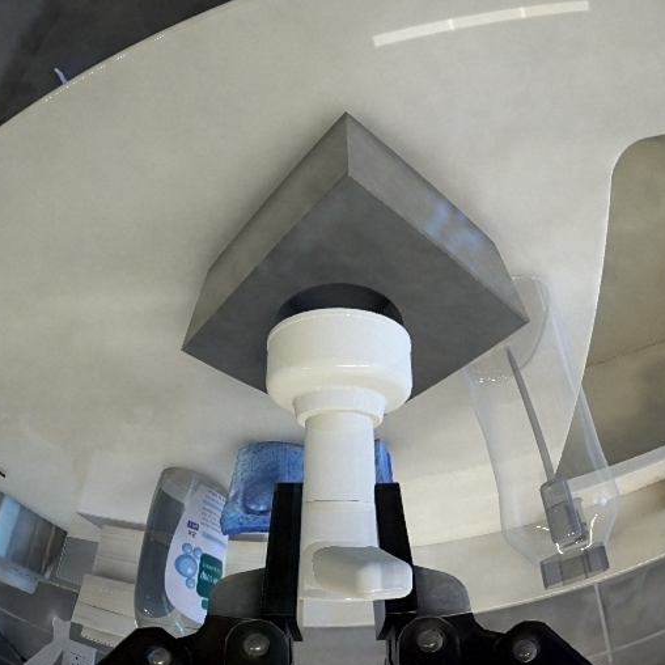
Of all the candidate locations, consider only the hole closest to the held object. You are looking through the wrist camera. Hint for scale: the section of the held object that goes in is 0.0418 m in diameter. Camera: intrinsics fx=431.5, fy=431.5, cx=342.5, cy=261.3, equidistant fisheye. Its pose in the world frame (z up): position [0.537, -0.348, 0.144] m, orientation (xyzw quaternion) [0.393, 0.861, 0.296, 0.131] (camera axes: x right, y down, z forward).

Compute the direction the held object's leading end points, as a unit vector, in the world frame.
[-0.17, -0.13, -0.98]

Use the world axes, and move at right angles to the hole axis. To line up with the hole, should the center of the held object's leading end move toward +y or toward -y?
+y

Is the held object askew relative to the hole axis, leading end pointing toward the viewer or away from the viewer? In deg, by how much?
Toward, 12 degrees

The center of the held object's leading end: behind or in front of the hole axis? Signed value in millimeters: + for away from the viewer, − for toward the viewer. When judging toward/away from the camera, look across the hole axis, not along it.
-7.6

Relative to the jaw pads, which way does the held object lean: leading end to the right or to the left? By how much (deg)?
Right, 1 degree

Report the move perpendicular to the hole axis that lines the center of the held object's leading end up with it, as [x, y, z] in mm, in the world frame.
[5.8, 4.9, 0.0]

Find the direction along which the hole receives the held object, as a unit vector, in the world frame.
[0.00, 0.00, -1.00]

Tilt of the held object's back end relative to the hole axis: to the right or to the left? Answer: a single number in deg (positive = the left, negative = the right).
1

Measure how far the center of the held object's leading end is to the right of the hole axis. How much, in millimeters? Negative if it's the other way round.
0.1

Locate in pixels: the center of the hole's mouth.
[338, 332]

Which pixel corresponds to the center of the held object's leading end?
[339, 346]

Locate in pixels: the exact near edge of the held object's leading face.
[338, 307]

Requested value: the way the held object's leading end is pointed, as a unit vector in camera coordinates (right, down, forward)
[0.00, -0.77, 0.64]

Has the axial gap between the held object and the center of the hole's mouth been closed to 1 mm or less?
No

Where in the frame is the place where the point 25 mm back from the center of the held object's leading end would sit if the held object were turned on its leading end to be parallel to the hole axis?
[339, 419]

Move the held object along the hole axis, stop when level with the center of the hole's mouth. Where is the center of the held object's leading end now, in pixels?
[338, 316]
